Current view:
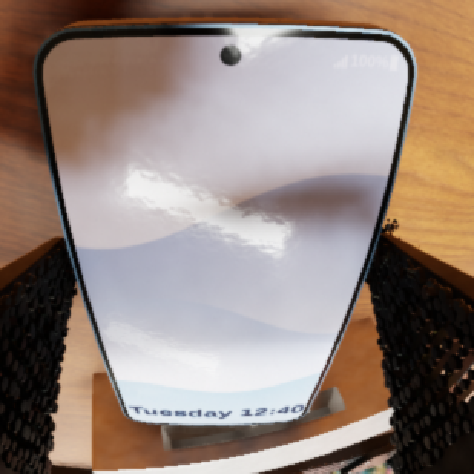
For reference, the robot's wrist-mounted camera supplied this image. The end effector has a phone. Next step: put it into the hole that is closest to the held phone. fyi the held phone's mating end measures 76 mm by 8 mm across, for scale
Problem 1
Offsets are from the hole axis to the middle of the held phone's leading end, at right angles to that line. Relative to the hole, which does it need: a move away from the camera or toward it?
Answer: toward

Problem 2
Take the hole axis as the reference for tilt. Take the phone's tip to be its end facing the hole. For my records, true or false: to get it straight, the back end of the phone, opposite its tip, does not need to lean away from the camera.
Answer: True

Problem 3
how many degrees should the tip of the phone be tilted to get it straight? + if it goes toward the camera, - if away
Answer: -2°

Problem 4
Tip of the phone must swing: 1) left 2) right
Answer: 2

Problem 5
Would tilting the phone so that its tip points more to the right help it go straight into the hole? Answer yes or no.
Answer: yes

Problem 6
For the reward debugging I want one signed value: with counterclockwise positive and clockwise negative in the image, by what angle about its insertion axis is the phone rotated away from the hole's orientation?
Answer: -9°

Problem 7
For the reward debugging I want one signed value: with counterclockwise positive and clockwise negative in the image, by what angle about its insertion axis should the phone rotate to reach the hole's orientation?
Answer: 9°

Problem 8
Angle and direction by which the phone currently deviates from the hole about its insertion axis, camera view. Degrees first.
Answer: 9° clockwise

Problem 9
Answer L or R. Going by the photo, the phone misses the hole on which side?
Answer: L
